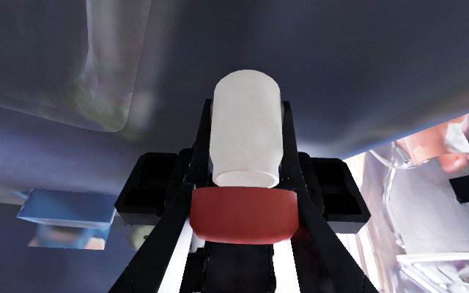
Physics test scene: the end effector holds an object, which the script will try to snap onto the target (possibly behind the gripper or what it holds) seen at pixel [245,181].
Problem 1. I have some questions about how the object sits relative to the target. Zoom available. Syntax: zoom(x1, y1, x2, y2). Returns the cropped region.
zoom(160, 80, 360, 280)
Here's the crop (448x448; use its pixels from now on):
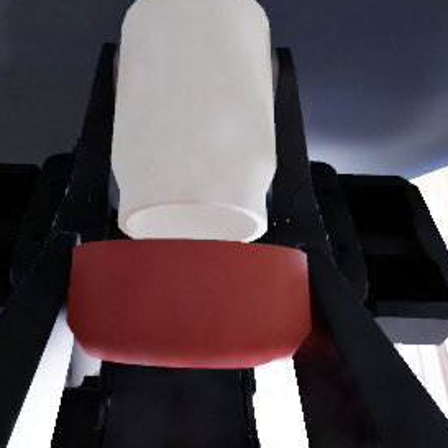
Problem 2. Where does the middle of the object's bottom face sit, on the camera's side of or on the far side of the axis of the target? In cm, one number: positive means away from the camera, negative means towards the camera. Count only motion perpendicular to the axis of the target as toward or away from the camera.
-1.7
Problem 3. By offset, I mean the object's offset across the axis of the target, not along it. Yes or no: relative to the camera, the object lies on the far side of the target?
No
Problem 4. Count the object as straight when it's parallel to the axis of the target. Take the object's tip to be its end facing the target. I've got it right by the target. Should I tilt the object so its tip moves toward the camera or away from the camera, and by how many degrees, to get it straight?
Tip away from the camera, 9°
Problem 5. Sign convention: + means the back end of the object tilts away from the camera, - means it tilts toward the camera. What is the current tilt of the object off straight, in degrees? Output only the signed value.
+9
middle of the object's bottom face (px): (187, 254)
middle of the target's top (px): (191, 228)
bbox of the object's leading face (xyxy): [71, 238, 306, 265]
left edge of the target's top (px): (117, 226)
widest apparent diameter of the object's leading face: 235 px
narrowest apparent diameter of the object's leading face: 27 px
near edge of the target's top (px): (192, 200)
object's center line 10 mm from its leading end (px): (186, 312)
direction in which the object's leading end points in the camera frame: [0.03, -0.94, 0.33]
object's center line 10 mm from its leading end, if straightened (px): (186, 311)
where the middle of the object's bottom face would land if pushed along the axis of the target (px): (188, 199)
